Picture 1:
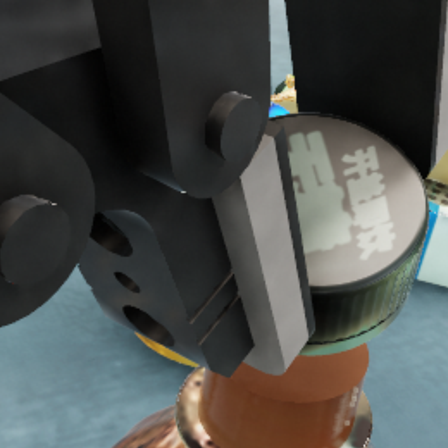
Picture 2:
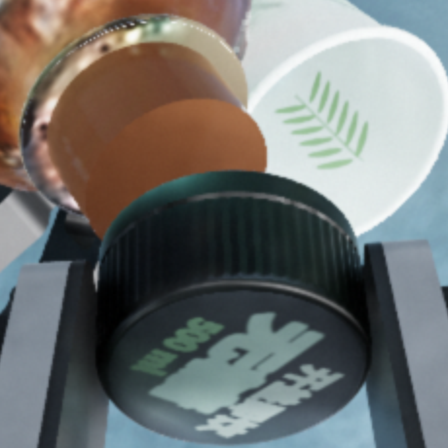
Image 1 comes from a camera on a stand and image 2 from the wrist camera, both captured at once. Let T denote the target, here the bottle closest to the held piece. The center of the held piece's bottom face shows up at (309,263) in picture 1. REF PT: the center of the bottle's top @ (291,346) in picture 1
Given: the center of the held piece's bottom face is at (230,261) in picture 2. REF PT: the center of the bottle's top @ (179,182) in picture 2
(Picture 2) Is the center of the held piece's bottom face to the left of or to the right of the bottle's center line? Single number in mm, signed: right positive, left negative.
0.1
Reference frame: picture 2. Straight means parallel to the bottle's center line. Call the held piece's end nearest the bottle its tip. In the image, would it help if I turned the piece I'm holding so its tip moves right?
No
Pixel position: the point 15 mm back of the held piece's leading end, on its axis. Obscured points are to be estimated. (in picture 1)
(312,200)
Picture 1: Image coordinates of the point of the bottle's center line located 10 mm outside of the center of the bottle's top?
(301,297)
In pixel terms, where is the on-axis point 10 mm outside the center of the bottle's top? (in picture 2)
(208,227)
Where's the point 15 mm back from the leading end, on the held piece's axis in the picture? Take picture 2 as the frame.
(233,364)
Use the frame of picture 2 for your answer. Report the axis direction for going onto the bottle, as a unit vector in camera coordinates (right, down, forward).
[-0.46, -0.52, 0.72]
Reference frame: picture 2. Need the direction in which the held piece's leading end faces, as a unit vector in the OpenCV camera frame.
[-0.09, -0.66, 0.75]
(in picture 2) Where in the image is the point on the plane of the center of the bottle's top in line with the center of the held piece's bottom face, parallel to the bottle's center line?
(180,183)
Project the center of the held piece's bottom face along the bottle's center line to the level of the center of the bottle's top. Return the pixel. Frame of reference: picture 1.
(293,346)
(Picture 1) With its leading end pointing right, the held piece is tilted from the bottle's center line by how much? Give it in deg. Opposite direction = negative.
4
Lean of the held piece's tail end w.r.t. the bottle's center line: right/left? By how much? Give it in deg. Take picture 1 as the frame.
Left, 4°
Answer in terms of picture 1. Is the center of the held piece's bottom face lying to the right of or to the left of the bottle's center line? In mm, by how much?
Right, 0.3 mm
